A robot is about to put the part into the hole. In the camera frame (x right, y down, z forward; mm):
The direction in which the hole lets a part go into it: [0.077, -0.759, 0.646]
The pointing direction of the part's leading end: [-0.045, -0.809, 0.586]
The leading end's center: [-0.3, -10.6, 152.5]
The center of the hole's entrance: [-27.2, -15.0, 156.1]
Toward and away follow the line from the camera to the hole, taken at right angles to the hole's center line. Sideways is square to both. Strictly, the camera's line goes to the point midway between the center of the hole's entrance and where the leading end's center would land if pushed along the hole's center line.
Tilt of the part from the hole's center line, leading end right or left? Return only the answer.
left
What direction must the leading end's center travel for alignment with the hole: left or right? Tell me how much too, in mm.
left, 26.8 mm
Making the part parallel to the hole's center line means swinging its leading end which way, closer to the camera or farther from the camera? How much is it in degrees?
farther, 3°
